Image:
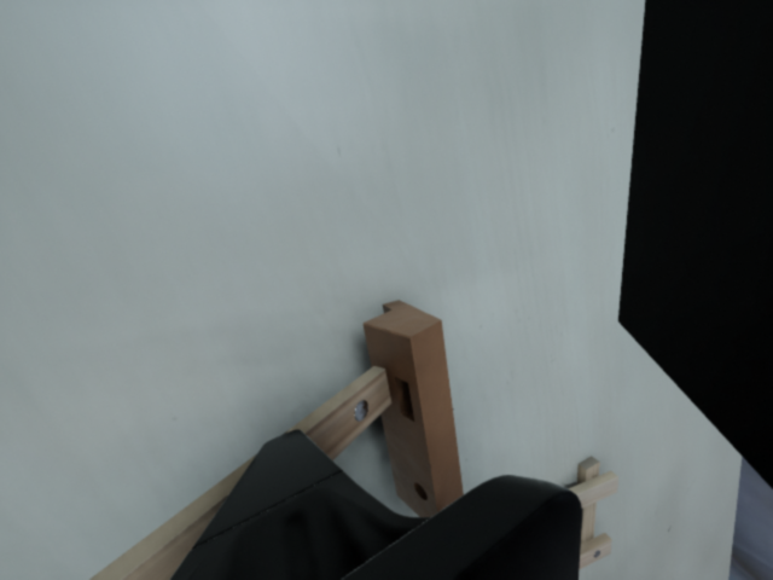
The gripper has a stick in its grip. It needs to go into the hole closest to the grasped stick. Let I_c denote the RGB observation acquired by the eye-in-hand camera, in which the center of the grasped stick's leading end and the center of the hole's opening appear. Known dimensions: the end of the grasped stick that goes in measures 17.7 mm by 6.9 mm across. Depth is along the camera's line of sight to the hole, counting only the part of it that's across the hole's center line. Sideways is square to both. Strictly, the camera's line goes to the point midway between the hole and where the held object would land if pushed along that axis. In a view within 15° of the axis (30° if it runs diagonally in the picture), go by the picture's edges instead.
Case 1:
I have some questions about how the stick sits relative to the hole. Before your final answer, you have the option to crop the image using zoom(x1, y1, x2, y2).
zoom(290, 340, 450, 500)
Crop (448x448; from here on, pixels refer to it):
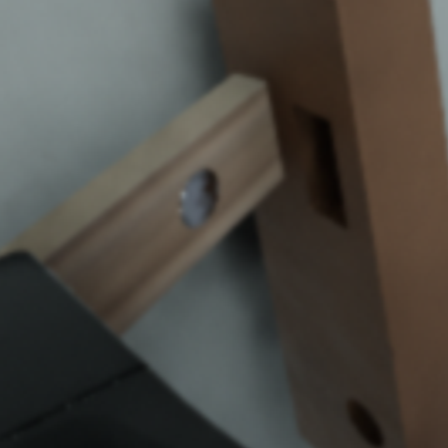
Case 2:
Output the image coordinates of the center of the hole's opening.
[320, 166]
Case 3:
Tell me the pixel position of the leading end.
[259, 124]
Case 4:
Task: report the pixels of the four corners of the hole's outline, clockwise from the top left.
[292, 103], [330, 121], [348, 231], [311, 208]
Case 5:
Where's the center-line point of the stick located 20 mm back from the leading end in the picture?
[173, 199]
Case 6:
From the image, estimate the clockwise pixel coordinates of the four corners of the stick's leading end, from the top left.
[234, 72], [266, 80], [285, 177], [253, 166]
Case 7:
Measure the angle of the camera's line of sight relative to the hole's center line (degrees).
60
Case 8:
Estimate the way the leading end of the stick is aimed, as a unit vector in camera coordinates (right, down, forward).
[0.61, -0.28, 0.74]
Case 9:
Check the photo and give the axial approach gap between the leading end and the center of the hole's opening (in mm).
2
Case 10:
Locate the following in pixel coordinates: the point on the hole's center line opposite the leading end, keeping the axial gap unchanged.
[313, 171]
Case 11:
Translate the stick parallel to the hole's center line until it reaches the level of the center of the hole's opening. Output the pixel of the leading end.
[266, 120]
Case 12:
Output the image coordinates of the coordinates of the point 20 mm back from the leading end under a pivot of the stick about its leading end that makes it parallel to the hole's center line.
[157, 191]
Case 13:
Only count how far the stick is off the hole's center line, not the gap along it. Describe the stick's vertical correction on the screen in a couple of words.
Move it down
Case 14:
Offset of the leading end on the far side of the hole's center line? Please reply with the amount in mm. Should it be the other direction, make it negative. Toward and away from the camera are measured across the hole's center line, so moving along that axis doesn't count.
7
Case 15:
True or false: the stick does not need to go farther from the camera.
True
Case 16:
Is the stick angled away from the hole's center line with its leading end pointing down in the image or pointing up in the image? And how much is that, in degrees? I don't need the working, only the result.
7° up
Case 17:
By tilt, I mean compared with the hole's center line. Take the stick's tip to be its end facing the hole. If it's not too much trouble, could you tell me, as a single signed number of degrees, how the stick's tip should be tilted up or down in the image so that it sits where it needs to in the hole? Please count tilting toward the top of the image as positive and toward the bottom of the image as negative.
-7°
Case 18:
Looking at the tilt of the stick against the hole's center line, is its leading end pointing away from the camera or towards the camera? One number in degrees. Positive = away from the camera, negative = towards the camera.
9
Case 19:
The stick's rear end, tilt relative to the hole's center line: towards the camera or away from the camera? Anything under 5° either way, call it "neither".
towards
